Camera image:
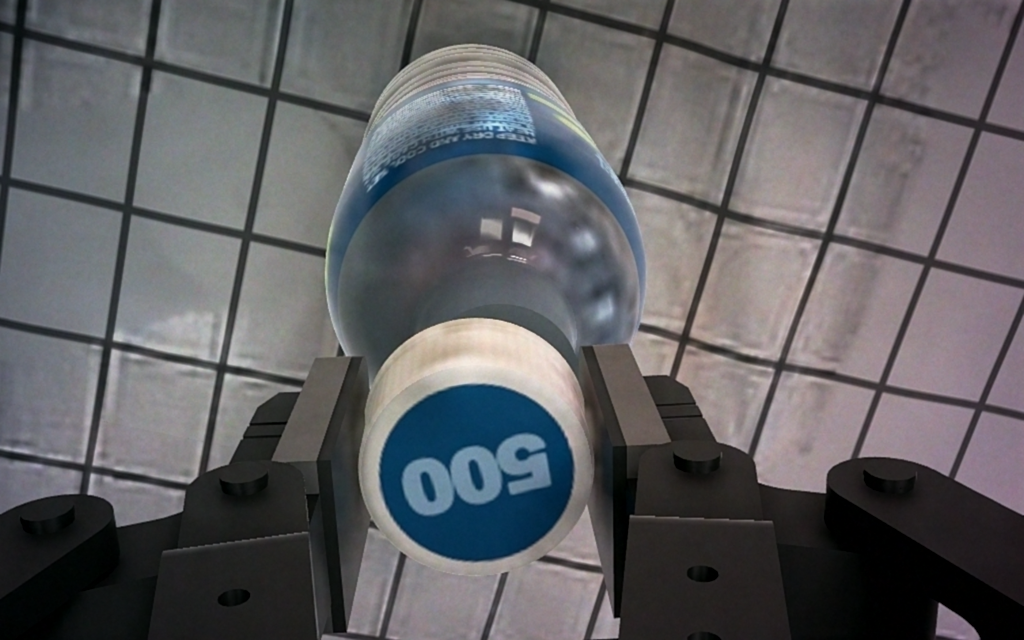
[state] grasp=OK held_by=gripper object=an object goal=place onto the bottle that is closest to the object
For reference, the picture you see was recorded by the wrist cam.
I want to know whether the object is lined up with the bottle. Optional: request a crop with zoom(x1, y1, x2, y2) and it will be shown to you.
zoom(240, 160, 670, 590)
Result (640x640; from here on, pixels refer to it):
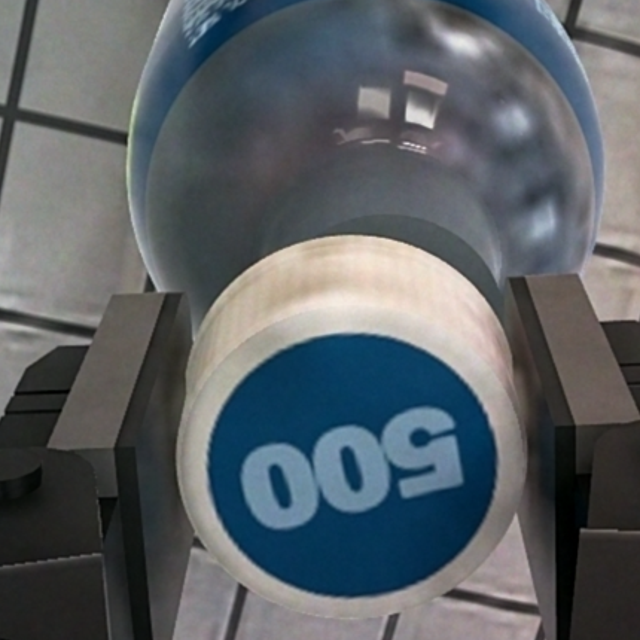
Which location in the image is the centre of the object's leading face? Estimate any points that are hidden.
(350, 391)
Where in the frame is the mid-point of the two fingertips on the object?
(351, 404)
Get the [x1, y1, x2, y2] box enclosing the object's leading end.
[185, 234, 514, 539]
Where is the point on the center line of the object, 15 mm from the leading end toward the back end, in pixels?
(352, 458)
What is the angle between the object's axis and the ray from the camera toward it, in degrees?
23°
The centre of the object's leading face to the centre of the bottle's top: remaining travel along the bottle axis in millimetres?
14.9 mm
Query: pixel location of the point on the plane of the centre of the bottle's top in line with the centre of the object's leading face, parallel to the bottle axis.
(347, 330)
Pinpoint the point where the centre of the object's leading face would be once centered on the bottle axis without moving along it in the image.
(392, 389)
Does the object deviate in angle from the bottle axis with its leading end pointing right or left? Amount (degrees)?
Right, 1°
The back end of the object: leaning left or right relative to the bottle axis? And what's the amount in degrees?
Left, 1°
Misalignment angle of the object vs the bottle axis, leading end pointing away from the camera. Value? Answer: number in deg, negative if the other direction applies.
2
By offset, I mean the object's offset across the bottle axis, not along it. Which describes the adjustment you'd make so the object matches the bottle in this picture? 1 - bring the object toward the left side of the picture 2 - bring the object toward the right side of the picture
2
